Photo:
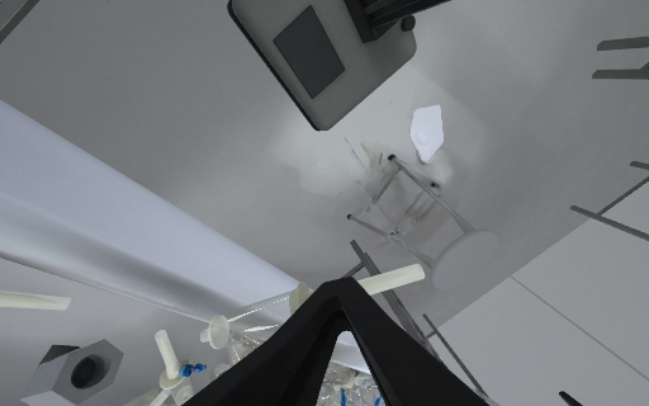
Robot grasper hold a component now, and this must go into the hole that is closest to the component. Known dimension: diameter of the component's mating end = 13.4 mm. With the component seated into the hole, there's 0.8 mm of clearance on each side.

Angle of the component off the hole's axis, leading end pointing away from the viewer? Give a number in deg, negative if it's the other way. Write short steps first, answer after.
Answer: If it were straight, the component would be seen about 37° from end-on
It's seen about 52° from end-on
Its back end leans 52 - 37 = 15° away from the viewer, so its leading end points toward the viewer
Answer: -15

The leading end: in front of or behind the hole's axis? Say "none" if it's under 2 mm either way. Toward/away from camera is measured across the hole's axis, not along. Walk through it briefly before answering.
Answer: Leading end at (203, 336), hole at (92, 369)
Gap along the axis ≈ 75.4 mm
Pushed straight in, it lands at (108, 364)
Its miss has a component of 16.7 px away from the viewer
Scale that way ≈ 2.61 px/mm
Offset = 16.7 / 2.61 = 6.4 mm
Answer: behind

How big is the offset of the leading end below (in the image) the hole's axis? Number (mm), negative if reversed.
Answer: -0.2

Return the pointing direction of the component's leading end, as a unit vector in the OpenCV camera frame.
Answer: [-0.94, 0.32, 0.08]

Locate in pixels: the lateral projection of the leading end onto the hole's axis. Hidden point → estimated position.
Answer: (189, 340)

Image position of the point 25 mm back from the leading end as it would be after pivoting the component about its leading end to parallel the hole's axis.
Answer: (247, 323)
